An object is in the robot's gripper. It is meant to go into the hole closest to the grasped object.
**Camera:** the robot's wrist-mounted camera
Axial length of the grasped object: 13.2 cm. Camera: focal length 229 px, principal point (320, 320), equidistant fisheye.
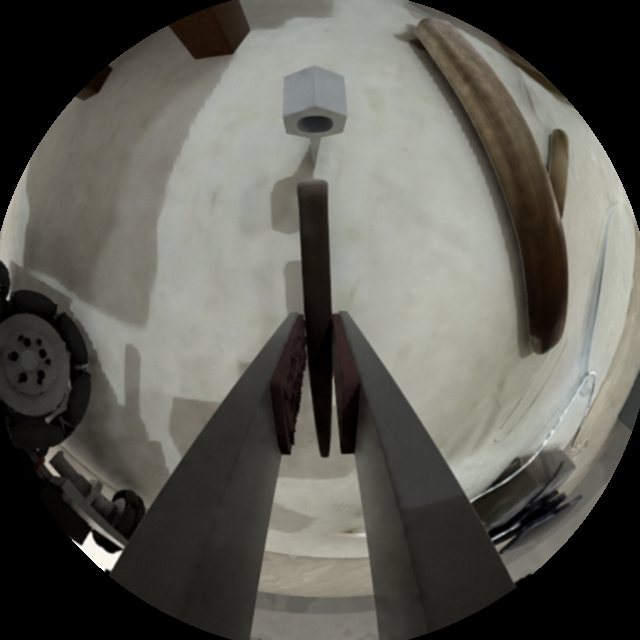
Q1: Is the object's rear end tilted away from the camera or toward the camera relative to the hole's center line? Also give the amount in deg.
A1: 1 degree away
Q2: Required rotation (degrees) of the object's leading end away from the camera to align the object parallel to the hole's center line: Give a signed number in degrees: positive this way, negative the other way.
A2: 1
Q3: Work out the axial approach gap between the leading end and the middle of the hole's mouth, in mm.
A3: 25
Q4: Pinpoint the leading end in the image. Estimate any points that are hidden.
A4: (312, 181)
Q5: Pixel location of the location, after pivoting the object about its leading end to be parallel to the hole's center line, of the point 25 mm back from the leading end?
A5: (314, 248)
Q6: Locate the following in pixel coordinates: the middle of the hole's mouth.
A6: (315, 124)
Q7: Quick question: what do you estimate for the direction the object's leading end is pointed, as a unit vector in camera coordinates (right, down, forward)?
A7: [-0.04, -0.95, -0.31]
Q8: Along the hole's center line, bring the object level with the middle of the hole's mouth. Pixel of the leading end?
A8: (310, 124)
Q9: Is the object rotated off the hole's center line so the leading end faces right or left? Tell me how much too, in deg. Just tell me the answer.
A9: 1 degree left
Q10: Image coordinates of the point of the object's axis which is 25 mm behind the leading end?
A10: (315, 248)
